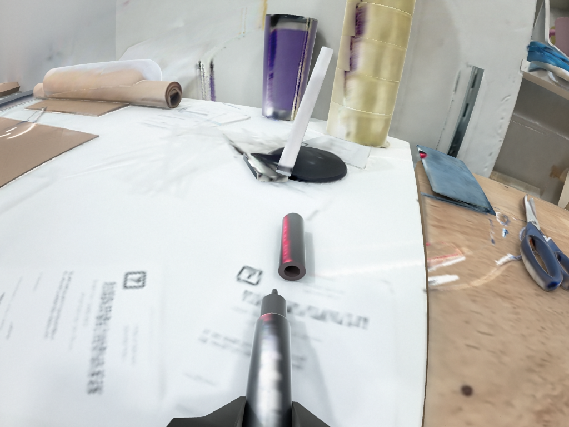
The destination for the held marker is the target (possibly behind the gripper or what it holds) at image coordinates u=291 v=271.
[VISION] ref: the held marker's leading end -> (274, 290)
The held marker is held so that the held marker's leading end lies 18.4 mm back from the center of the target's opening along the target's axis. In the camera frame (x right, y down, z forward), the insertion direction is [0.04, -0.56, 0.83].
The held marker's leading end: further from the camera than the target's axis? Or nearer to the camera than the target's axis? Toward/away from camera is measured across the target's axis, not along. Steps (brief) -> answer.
Leading end at (274, 290), target at (291, 271)
Gap along the axis ≈ 18.4 mm
Pushed straight in, it lands at (276, 264)
Its miss has a component of 5.7 px nearer to the camera
Scale that way ≈ 1.29 px/mm
Offset = 5.7 / 1.29 = 4.4 mm
Answer: Nearer
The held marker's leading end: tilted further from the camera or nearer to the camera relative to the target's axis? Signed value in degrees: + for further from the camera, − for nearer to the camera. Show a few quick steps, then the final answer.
If it were straight, the held marker would be seen about 49° from end-on
It's seen about 31° from end-on
Its back end leans 49 - 31 = 18° nearer to the camera, so its leading end points further from the camera
Answer: 18
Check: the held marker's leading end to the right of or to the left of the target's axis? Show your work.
Leading end at (274, 290), target at (291, 271)
Gap along the axis ≈ 18.4 mm
Pushed straight in, it lands at (276, 264)
Its miss has a component of 15.6 px to the left
Scale that way ≈ 1.84 px/mm
Offset = 15.6 / 1.84 = 8.5 mm
Answer: Left
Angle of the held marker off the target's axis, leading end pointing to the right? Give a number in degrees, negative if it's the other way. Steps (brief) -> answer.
Leading end at (274, 290)
50 mm back along its center line: (270, 362)
If it were straight, that would be at (267, 385)
The difference has a component of 3.1 px to the right
At about 2.74 px/mm, that's 3.1 / 2.74 = 1.1 mm
Its back end leans asin(1.1 / 50) = 1° that way, so its leading end points to the left
Answer: -1
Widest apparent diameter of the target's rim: 16 px
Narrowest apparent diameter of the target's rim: 11 px
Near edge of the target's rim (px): (292, 265)
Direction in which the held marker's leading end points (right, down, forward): [0.00, -0.27, 0.96]
